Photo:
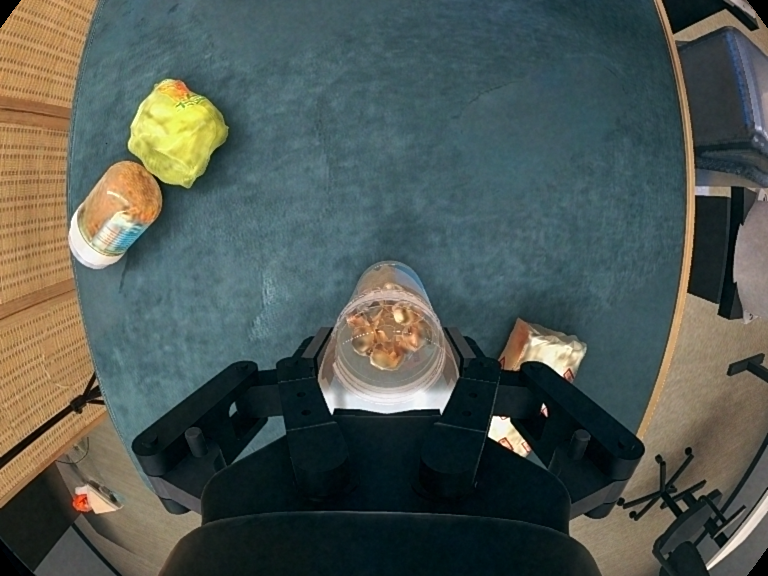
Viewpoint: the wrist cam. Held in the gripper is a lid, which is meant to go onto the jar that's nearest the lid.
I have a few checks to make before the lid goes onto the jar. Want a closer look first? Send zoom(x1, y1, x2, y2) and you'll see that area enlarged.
zoom(260, 240, 500, 480)
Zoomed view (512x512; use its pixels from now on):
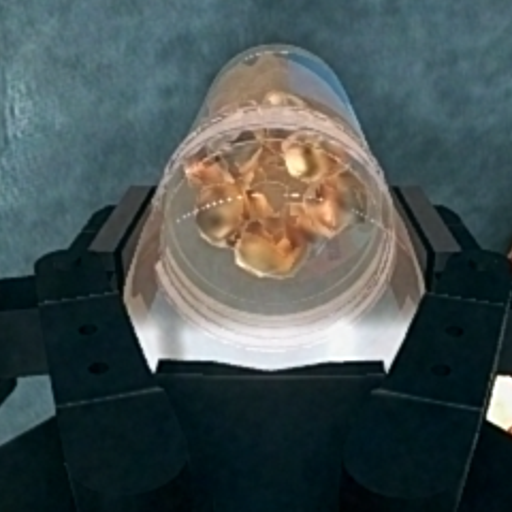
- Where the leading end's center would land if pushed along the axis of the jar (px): (275, 248)
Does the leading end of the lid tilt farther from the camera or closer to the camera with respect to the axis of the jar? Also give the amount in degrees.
Closer, 6°
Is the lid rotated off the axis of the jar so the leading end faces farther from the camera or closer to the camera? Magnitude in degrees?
Closer, 6°
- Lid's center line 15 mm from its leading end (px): (274, 325)
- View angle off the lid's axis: 35°
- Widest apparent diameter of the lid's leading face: 277 px
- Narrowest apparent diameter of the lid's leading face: 226 px
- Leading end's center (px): (274, 277)
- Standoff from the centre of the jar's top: 13.3 mm
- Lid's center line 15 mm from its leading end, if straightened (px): (273, 317)
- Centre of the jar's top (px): (272, 247)
